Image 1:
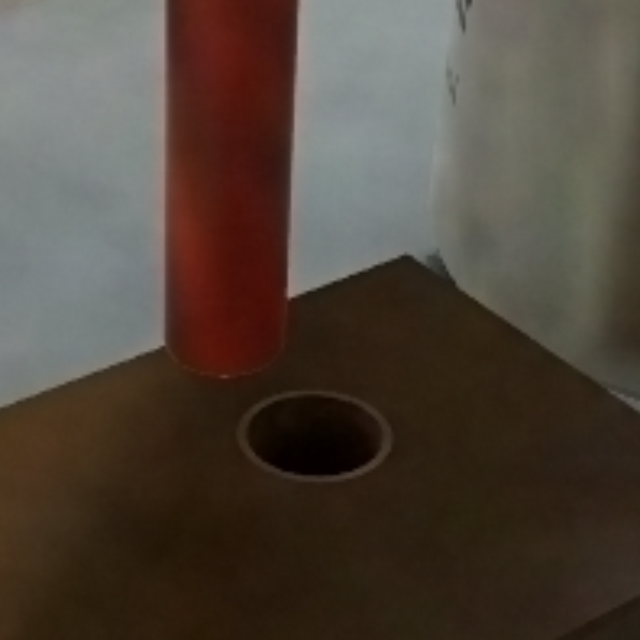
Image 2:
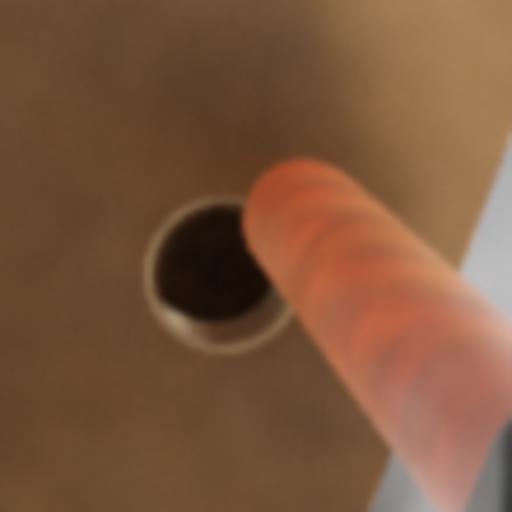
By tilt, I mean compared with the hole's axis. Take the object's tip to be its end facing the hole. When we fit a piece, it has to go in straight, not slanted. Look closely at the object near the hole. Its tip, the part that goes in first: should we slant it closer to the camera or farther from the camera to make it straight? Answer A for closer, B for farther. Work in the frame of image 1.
A
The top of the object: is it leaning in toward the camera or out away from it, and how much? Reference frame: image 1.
In toward the camera, 1.5 degrees
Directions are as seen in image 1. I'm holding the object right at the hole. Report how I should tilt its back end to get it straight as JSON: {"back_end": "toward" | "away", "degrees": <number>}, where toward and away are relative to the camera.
{"back_end": "away", "degrees": 1.5}
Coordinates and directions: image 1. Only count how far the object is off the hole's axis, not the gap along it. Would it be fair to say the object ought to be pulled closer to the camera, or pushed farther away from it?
pushed
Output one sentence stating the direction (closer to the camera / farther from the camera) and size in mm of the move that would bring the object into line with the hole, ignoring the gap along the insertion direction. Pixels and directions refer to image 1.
Move it 1.6 mm farther from the camera.
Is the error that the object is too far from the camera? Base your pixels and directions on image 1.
No
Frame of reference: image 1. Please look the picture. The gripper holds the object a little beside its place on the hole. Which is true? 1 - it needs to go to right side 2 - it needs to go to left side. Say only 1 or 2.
1
